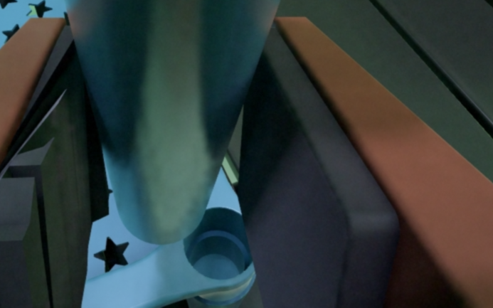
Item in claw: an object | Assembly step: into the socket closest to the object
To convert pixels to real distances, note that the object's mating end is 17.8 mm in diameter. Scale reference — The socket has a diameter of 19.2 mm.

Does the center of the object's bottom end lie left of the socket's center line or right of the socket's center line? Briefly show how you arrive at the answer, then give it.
Bottom at [161, 201], socket at [219, 241]
Gap along the axis ≈ 39.1 mm
Pushed straight in, it lands at [168, 262]
Its miss has a component of 50.8 px left
Scale that way ≈ 3.79 px/mm
Offset = 50.8 / 3.79 = 13.4 mm
Answer: Left
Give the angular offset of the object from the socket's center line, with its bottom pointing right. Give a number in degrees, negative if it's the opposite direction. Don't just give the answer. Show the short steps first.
Bottom at [161, 201]
50 mm back along its center line: [168, 67]
If it were straight, that would be at [142, 32]
The difference has a component of 27.9 px right
At about 8.42 px/mm, that's 27.9 / 8.42 = 3.3 mm
Its top leans asin(3.3 / 50) = 4° that way, so its bottom points left
Answer: -4
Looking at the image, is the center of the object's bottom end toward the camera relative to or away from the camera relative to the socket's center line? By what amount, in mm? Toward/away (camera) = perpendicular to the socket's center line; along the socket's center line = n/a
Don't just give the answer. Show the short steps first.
Bottom at [161, 201], socket at [219, 241]
Gap along the axis ≈ 39.1 mm
Pushed straight in, it lands at [168, 262]
Its miss has a component of 22.2 px toward the camera
Scale that way ≈ 3.8 px/mm
Offset = 22.2 / 3.8 = 5.8 mm
Answer: Toward, 5.8 mm
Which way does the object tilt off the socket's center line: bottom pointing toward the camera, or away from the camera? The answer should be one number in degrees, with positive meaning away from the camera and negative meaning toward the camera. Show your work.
Bottom at [161, 201]
50 mm back along its center line: [168, 67]
If it were straight, that would be at [142, 32]
The difference has a component of 32.6 px toward the camera
At about 6.46 px/mm, that's 32.6 / 6.46 = 5.0 mm
Its top leans asin(5.0 / 50) = 6° that way, so its bottom points away from the camera
Answer: 6
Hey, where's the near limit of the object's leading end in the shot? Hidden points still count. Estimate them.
[159, 246]
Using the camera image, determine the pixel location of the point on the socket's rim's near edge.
[220, 279]
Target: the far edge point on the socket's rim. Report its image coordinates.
[219, 207]
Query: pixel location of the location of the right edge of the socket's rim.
[256, 242]
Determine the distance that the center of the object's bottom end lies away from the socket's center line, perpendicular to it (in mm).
14.6 mm
